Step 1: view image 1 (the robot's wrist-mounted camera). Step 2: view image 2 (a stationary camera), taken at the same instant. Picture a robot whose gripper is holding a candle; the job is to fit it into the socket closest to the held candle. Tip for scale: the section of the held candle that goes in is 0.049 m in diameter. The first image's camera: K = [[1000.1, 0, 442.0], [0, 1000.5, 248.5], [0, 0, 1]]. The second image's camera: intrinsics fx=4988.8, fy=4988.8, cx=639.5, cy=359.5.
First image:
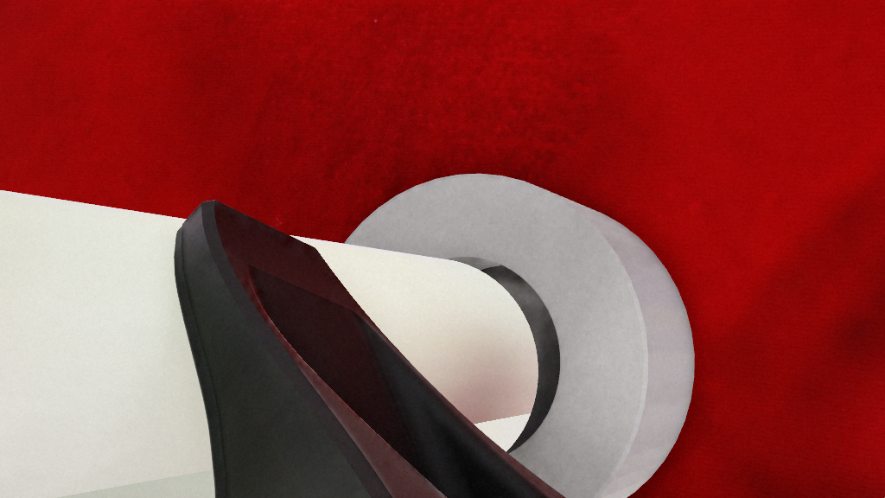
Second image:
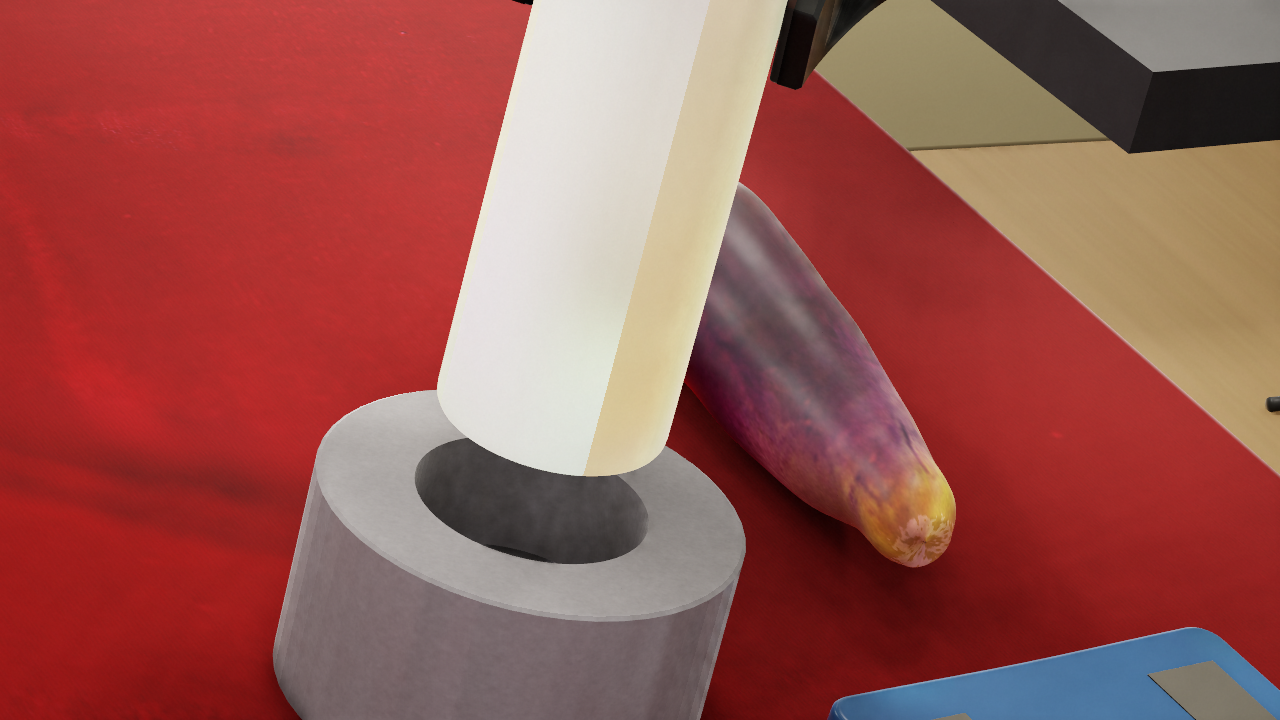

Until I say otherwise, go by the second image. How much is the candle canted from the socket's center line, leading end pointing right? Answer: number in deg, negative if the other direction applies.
-1
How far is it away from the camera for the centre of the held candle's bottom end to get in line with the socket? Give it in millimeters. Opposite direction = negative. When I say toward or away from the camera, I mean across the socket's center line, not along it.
-3.1
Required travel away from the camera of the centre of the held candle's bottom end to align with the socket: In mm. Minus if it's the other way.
-3.1
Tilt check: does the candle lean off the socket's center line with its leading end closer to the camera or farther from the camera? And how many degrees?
closer, 1°
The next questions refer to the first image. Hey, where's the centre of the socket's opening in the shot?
[461, 359]
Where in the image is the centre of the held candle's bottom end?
[438, 368]
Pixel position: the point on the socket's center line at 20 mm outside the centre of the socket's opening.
[423, 359]
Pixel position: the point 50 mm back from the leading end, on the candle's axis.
[313, 375]
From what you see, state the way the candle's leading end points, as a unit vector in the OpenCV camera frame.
[0.44, 0.08, 0.89]
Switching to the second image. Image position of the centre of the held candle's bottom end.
[550, 417]
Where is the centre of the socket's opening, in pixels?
[532, 498]
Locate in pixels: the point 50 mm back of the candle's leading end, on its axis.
[606, 203]
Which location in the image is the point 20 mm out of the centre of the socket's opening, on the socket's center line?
[553, 415]
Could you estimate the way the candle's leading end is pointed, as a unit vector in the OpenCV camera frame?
[-0.23, 0.87, 0.44]
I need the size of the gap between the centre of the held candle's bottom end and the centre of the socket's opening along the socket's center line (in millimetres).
17.7 mm
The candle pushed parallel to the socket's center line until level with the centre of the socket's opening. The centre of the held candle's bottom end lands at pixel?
[532, 491]
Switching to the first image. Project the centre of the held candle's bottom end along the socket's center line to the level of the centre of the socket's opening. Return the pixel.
[471, 367]
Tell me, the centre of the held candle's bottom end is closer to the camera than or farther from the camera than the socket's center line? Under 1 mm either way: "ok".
closer
